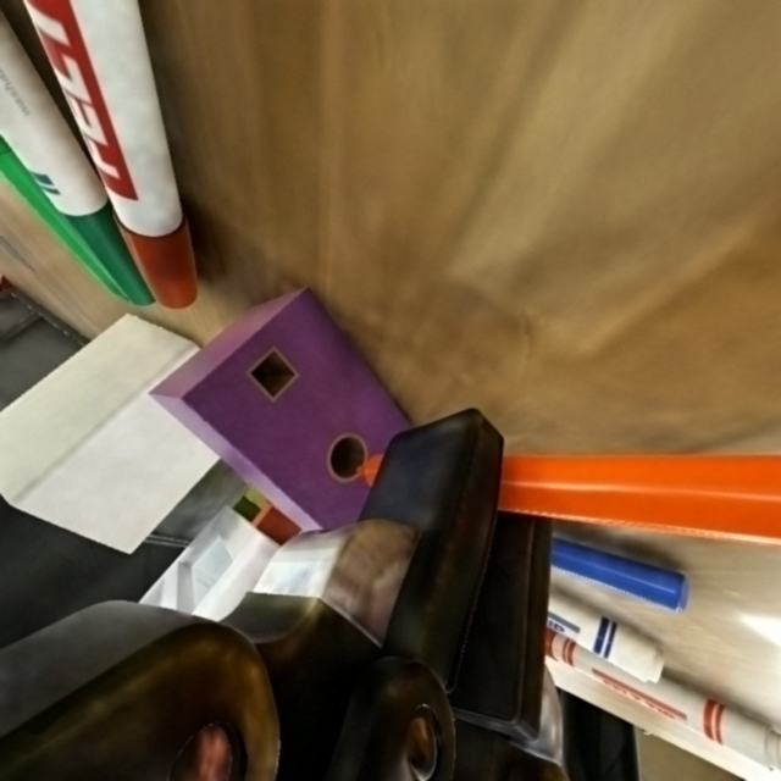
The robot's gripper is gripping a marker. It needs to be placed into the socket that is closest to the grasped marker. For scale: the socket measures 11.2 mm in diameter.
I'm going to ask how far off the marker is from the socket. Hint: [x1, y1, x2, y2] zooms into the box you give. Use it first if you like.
[280, 400, 410, 530]
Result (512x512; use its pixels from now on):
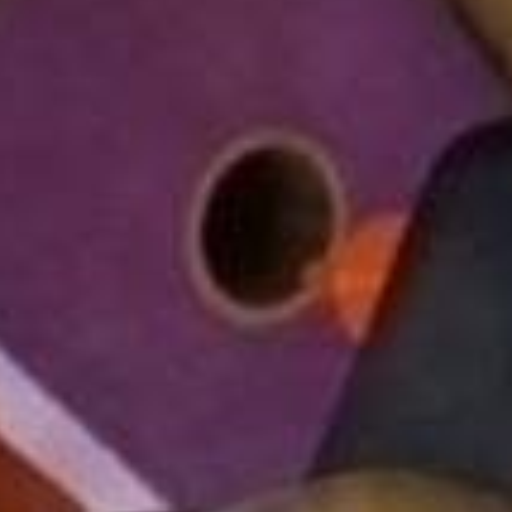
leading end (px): (311, 276)
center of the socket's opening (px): (269, 226)
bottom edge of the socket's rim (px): (246, 307)
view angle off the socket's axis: 36°
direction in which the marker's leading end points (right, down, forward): [-0.60, 0.13, 0.79]
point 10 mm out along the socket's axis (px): (358, 250)
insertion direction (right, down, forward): [-0.66, -0.02, 0.75]
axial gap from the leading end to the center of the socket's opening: 2.3 mm
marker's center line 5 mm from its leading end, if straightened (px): (355, 289)
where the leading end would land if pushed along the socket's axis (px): (291, 270)

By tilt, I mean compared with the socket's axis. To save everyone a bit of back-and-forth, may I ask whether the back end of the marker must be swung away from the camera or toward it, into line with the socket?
Away

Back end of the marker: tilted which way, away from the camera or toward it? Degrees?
Toward the camera, 7°

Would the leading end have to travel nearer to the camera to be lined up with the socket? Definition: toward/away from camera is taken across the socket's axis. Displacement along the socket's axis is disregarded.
yes

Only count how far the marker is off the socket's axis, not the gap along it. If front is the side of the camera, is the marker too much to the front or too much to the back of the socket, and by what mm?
Too much to the back, 2.9 mm.

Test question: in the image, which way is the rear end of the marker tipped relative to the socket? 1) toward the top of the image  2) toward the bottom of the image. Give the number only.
1

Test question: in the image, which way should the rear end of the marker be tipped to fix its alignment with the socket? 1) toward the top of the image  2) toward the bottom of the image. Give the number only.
2
